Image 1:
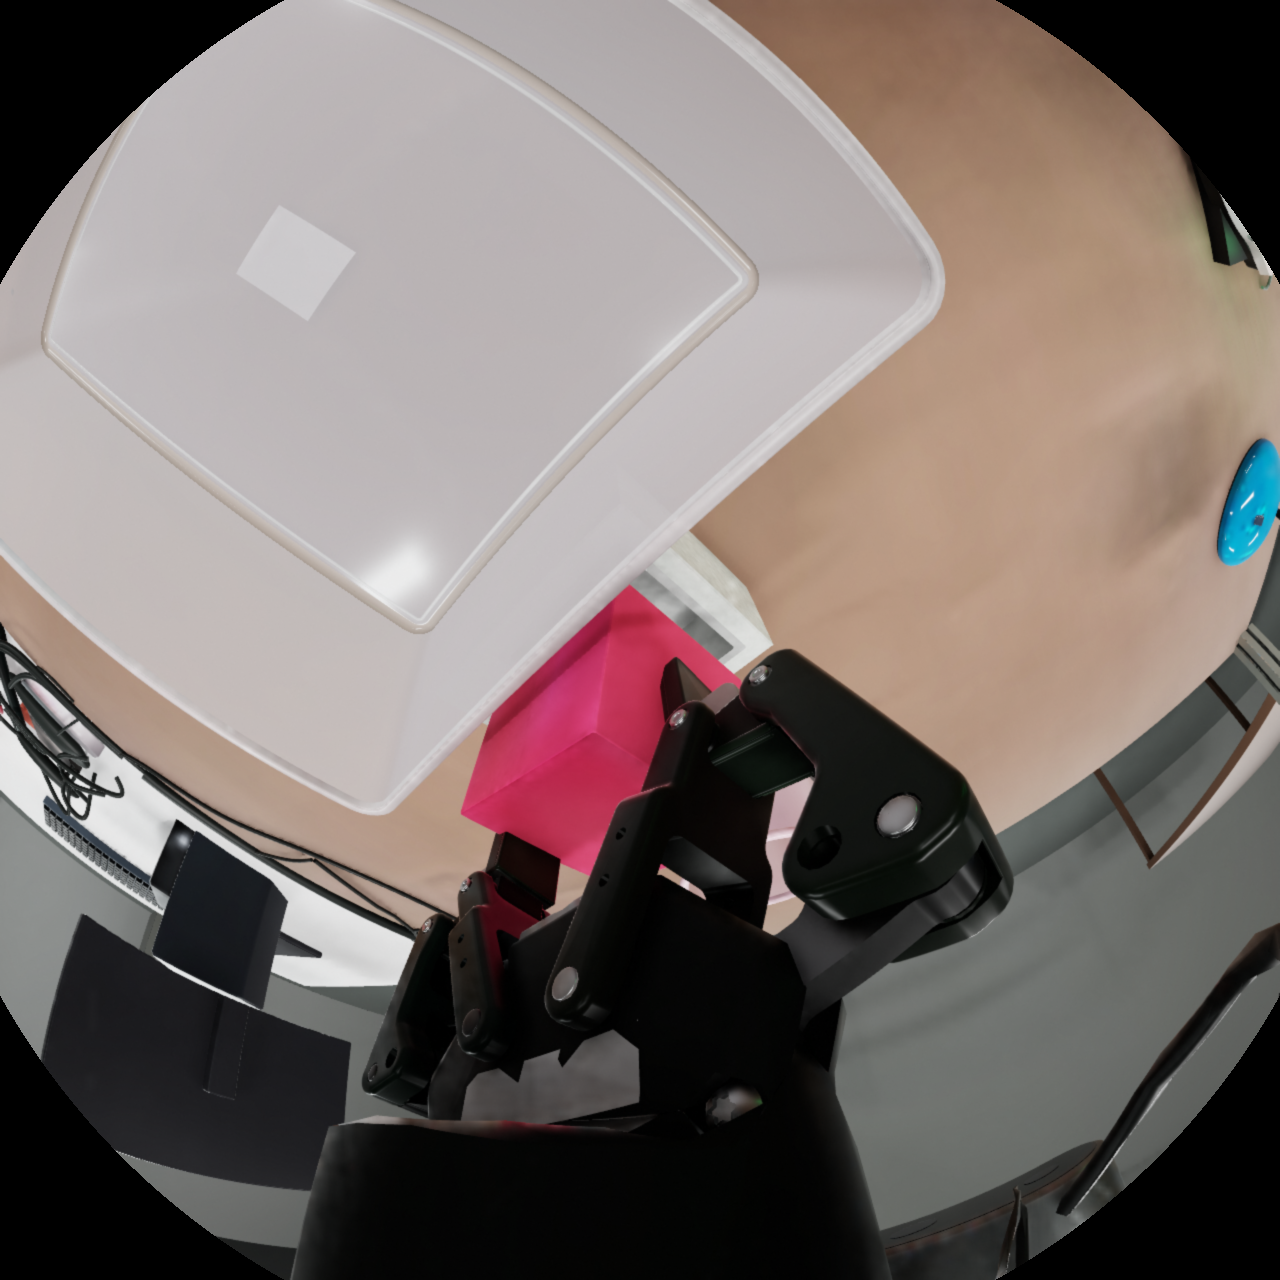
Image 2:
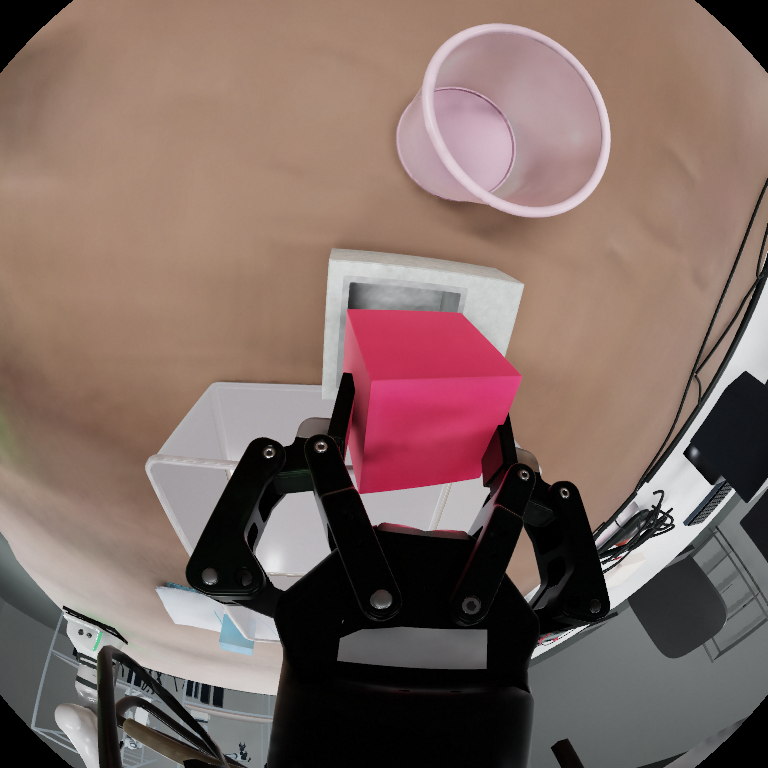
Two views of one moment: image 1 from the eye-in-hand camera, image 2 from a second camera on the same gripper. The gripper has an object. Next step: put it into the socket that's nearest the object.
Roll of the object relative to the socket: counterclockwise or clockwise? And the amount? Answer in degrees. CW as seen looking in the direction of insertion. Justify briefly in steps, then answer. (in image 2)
Across its leading end, its midline runs from (342, 363) to (449, 361)
Matched to the socket, that would run from (342, 362) to (449, 362)
So it's rolled about 1° counterclockwise
Answer: 1° counterclockwise

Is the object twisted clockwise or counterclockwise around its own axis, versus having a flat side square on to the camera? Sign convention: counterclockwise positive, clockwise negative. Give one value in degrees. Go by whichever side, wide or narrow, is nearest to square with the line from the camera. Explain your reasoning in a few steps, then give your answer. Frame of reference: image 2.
Across its leading end, its midline runs from (342, 363) to (449, 361)
Square to the camera, that would run from (349, 386) to (448, 337)
So it's rolled about 30° clockwise
Answer: -30

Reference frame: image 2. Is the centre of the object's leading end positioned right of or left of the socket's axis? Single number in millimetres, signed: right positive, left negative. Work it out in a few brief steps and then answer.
Leading end at (398, 361), socket at (399, 339)
Gap along the axis ≈ 20.0 mm
Pushed straight in, it lands at (393, 346)
Its miss has a component of 7.9 px left
Scale that way ≈ 1.68 px/mm
Offset = 7.9 / 1.68 = 4.7 mm
Answer: -4.7

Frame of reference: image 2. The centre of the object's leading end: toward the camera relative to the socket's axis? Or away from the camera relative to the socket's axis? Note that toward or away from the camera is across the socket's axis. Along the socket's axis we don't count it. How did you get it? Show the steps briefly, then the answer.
Image 2: leading end at (398, 361), socket at (399, 339)
Image 1: leading end at (621, 676), socket at (623, 652)
Let g be the gap along the axis, d the offset away from image 2's camera, and s the offset to the right in image 2
s ≈ -4.7 mm
In image 2 it looks 11.3 mm out along the axis: 0.42 g + 0.91 d + 0.02 s = 11.3
In image 1 it looks 8.4 mm out along the axis: 0.64 g - 0.3 d + 0.71 s = 8.4
Solving: g = 19.9 mm, d = 3.3 mm
Answer: Away

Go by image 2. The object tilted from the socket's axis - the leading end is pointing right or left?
Left

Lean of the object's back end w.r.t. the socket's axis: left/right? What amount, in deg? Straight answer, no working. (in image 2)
5° right

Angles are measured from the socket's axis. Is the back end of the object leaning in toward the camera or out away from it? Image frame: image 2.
away
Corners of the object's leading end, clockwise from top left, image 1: (505, 670), (618, 573), (742, 680), (624, 750)
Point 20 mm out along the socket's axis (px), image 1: (626, 687)
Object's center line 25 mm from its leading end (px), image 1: (615, 729)
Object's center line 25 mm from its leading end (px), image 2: (412, 388)
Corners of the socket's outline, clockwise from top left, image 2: (349, 282), (461, 293), (440, 388), (341, 383)
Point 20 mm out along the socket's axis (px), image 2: (405, 353)
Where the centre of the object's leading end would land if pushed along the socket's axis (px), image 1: (619, 641)

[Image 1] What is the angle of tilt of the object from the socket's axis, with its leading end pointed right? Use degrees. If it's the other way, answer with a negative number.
8
